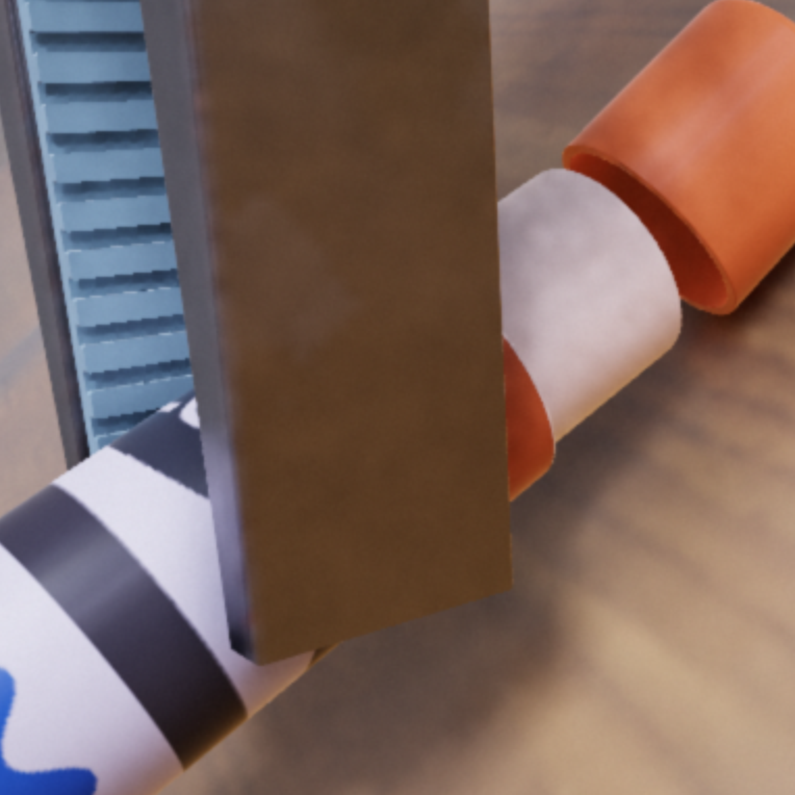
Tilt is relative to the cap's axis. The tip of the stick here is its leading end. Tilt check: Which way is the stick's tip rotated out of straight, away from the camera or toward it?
The tip is rotated 16° away from the camera.
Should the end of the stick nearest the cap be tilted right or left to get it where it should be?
left
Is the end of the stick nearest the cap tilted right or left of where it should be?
right
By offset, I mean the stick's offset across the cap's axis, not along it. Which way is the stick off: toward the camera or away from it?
Toward the camera, 7 mm.
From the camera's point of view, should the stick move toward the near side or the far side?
Toward the far side.
